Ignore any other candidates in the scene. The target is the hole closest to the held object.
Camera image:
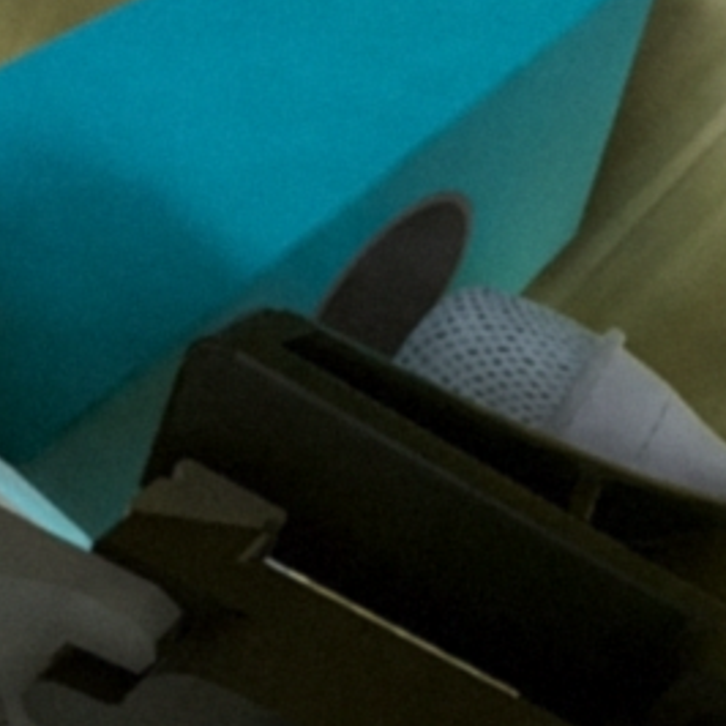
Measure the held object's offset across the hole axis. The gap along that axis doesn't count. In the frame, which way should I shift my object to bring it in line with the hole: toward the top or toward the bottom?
top

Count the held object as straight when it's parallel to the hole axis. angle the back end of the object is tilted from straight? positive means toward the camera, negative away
-5°

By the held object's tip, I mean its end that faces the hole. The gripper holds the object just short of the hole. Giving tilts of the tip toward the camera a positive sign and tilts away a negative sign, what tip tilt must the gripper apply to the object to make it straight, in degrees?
-5°

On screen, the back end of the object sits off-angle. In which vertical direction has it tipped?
Up

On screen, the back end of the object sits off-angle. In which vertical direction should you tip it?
Down

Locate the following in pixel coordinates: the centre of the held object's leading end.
x=410, y=353

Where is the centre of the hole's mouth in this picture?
x=388, y=306

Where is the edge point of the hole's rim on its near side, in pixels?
x=347, y=274

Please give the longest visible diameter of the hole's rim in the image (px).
251 px

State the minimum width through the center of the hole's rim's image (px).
89 px

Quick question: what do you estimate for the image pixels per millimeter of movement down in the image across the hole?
5.2

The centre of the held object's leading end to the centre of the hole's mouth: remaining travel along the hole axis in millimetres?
8.5 mm

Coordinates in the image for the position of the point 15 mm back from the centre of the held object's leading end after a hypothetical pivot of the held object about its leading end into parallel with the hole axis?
x=473, y=397

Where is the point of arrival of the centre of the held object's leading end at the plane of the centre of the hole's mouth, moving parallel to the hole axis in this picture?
x=375, y=328
